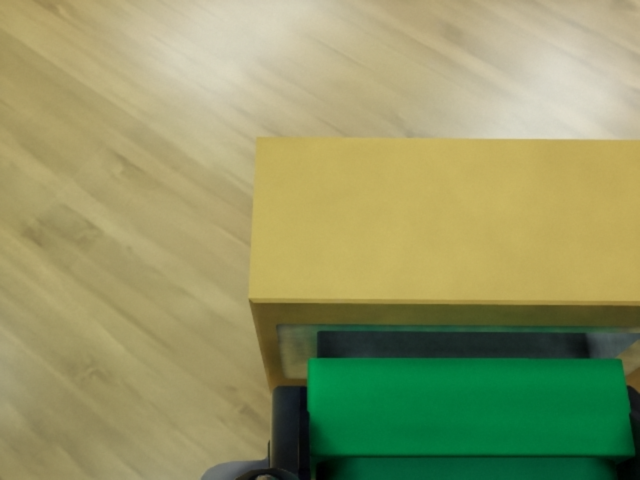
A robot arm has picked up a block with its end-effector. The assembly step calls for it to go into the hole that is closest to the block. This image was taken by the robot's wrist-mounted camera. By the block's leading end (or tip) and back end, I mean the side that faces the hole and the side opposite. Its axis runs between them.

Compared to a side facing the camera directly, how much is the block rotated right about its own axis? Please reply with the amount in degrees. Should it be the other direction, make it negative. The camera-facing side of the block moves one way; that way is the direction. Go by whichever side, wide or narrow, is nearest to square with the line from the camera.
11
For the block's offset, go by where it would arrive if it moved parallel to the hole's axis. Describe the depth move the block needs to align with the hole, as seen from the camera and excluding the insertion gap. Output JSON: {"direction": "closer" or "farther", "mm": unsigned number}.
{"direction": "closer", "mm": 4.9}
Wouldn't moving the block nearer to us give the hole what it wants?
Yes
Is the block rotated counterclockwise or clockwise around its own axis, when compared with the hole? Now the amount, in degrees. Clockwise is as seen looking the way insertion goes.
0°
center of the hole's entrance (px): (466, 355)
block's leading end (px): (452, 378)
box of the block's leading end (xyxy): [307, 357, 623, 396]
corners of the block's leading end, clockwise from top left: (307, 357), (623, 358), (574, 396), (308, 396)
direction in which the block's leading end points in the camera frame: [0.00, -0.90, 0.43]
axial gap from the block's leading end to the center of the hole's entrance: 3.6 mm
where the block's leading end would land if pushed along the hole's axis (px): (451, 362)
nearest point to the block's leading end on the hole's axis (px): (468, 372)
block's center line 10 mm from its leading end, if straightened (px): (455, 425)
